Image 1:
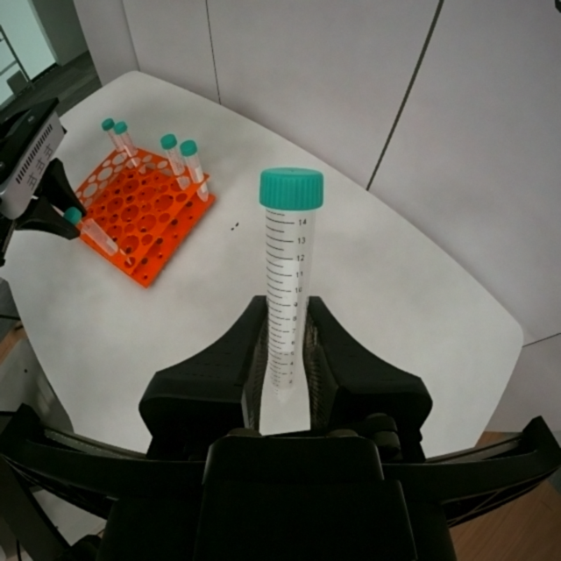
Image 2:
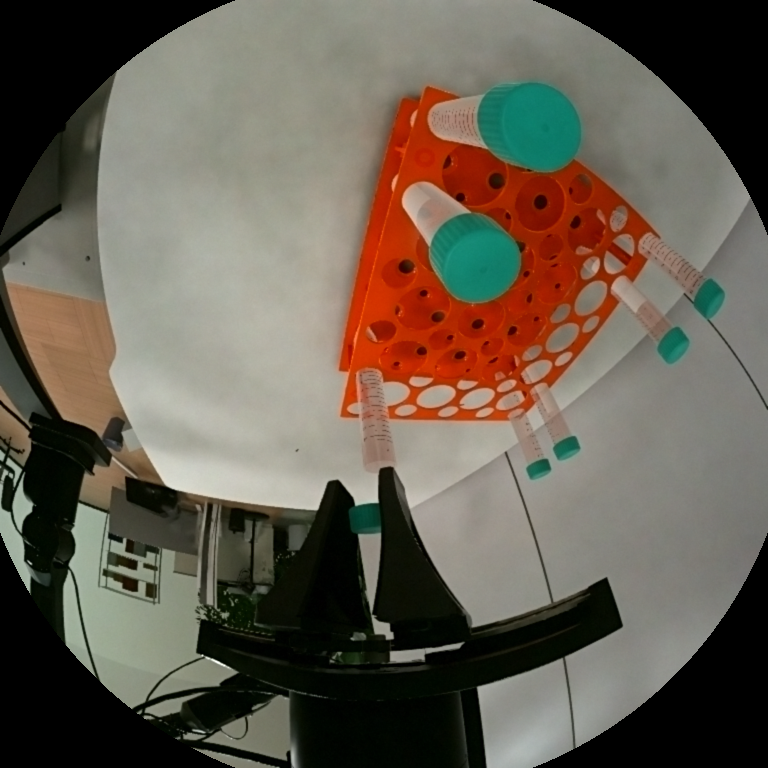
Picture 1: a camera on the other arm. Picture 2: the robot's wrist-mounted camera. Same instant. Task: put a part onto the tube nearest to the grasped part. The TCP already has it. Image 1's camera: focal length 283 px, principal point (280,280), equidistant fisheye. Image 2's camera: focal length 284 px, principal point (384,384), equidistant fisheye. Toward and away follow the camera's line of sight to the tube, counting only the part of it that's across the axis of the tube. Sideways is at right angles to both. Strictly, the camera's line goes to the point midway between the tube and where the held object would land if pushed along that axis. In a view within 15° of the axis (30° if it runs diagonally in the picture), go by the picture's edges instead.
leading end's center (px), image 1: (74,219)
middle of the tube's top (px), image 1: (87,224)
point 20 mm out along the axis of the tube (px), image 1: (78,215)
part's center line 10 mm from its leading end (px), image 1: (69,214)
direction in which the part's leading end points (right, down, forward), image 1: [0.02, 0.37, 0.93]
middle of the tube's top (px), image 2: (380,467)
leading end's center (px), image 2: (370,509)
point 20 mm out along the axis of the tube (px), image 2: (384,505)
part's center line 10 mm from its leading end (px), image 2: (373,529)
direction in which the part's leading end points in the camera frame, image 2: [-0.12, -0.76, 0.64]
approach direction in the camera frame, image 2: [-0.11, -0.77, 0.63]
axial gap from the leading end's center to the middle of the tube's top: 21.4 mm
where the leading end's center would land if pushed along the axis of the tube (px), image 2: (366,468)
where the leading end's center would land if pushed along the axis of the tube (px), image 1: (84,229)

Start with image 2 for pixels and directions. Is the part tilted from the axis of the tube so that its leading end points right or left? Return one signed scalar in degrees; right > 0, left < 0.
0

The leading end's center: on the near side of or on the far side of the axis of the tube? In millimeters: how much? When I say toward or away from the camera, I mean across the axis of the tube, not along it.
near side, 0.7 mm

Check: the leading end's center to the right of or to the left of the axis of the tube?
left

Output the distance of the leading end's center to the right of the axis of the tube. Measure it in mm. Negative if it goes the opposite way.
-6.8
